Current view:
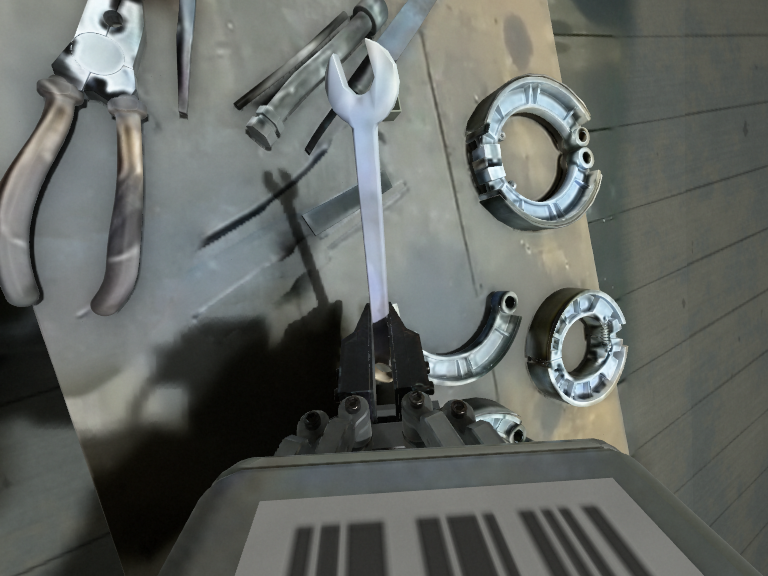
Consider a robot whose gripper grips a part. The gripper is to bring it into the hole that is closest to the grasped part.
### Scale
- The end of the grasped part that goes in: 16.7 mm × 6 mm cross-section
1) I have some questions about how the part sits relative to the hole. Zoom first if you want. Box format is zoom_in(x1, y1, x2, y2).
zoom_in(290, 240, 480, 430)
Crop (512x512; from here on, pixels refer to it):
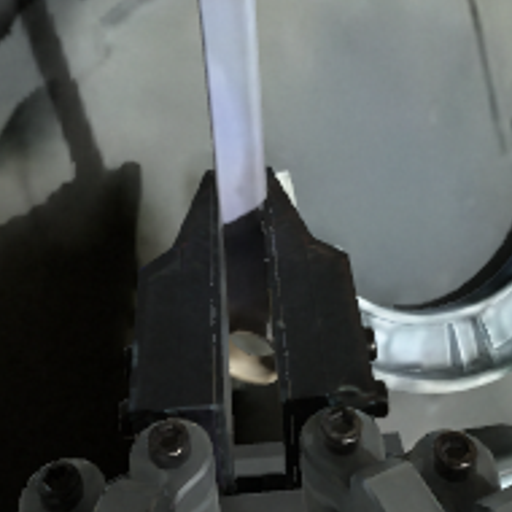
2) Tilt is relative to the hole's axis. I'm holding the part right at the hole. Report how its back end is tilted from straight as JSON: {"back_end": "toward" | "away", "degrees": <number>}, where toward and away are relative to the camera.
{"back_end": "toward", "degrees": 9}
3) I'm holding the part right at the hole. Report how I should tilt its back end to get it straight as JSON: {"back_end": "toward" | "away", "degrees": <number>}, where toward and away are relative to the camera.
{"back_end": "away", "degrees": 9}
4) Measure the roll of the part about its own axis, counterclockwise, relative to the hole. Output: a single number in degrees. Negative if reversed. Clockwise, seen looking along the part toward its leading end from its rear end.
-18
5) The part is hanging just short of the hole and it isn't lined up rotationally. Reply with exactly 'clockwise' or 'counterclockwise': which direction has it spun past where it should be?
clockwise
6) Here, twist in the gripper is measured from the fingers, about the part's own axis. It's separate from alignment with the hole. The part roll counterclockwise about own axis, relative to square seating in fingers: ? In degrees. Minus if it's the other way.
-17
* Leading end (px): (252, 373)
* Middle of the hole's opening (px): (261, 475)
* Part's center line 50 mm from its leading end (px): (238, 175)
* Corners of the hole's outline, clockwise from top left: (214, 462), (305, 454), (310, 488), (214, 496)
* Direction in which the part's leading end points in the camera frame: [0.05, 0.84, 0.54]
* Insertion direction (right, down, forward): [0.07, 0.91, 0.40]
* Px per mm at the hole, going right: 4.7
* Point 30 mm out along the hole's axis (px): (252, 363)
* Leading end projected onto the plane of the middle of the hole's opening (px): (260, 469)
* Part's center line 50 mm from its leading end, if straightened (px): (234, 152)
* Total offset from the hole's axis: 1.6 mm
